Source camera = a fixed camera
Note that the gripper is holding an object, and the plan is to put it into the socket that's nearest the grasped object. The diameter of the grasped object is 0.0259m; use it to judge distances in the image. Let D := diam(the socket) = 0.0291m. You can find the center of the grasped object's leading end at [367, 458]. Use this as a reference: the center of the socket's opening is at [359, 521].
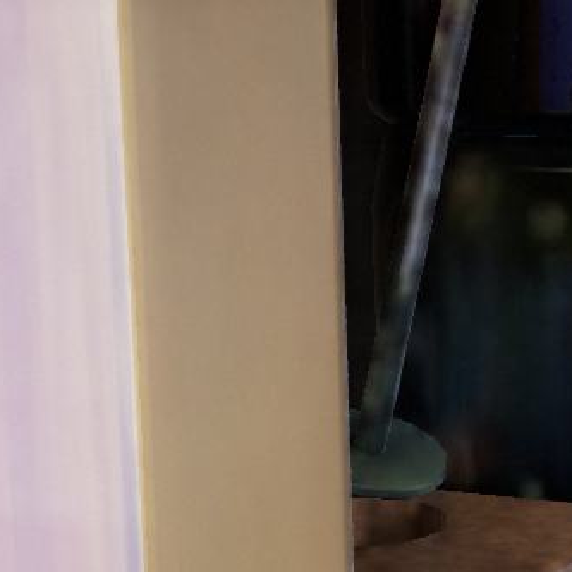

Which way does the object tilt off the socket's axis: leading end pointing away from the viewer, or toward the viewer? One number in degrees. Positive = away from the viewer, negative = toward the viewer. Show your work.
If it were straight, the object would be seen about 75° from end-on
It's seen about 61° from end-on
Its tail end leans 75 - 61 = 14° toward the viewer, so its leading end points away from the viewer
Final answer: +14
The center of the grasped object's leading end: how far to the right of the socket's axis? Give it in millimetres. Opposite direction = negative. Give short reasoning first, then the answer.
Leading end at [367, 458], socket at [359, 521]
Gap along the axis ≈ 10.1 mm
Pushed straight in, it lands at [369, 519]
Its miss has a component of 10.6 px to the right
Scale that way ≈ 6.18 px/mm
Offset = 10.6 / 6.18 = 1.7 mm
Final answer: +1.7
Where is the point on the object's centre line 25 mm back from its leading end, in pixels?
[395, 322]
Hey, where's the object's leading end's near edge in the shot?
[364, 498]
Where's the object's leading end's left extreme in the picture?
[287, 447]
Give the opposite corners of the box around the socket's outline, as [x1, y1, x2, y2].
[269, 498, 448, 546]
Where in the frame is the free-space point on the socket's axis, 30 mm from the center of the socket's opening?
[352, 340]
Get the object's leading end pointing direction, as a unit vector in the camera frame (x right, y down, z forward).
[-0.17, 0.87, 0.47]
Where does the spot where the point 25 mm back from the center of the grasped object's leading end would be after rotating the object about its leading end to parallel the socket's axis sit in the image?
[361, 307]
